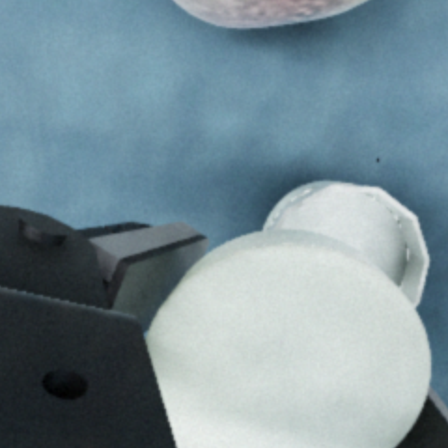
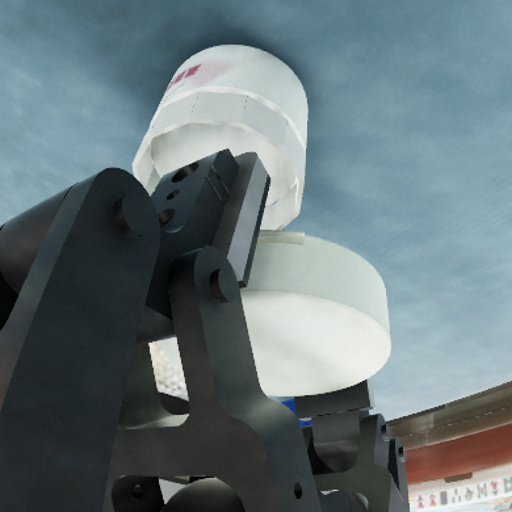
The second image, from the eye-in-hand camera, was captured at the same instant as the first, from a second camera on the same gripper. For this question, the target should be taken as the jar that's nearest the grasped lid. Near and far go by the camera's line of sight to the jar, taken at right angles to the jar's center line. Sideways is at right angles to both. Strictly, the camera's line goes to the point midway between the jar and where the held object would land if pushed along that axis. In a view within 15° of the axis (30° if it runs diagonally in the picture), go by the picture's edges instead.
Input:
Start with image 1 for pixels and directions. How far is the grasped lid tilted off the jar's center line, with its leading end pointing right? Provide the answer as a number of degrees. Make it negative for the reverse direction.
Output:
1
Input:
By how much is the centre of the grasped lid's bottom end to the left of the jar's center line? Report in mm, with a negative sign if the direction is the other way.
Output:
20.8
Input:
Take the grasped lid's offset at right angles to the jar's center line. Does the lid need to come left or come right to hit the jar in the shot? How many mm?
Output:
Right, 20.8 mm
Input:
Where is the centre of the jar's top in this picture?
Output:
(343, 278)
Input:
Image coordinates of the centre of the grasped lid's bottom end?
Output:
(284, 352)
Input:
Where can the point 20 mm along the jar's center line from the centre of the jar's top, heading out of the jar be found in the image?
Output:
(358, 299)
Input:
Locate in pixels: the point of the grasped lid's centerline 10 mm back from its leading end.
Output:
(285, 376)
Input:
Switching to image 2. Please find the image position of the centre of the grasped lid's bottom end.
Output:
(276, 299)
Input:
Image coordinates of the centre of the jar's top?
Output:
(216, 189)
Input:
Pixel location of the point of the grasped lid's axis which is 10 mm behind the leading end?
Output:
(274, 335)
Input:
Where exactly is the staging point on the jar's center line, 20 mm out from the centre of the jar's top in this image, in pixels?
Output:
(203, 242)
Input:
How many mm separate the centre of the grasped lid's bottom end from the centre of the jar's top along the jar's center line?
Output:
33.9 mm
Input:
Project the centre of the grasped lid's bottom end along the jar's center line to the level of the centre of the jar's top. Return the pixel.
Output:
(285, 201)
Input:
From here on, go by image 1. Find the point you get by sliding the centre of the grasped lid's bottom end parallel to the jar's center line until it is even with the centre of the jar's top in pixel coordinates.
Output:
(279, 303)
